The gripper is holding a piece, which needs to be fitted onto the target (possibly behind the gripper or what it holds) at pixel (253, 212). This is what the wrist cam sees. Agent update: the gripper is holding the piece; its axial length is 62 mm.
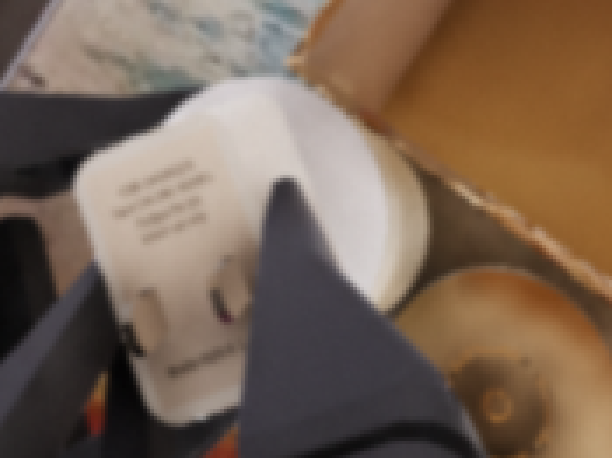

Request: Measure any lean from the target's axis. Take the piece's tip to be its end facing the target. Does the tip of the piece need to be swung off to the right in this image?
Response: Yes.

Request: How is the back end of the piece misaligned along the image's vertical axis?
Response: Tilted down

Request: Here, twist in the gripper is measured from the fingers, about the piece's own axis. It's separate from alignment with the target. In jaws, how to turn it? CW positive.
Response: +2°

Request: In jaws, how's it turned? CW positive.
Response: -2°

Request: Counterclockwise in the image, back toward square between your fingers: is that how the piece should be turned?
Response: No
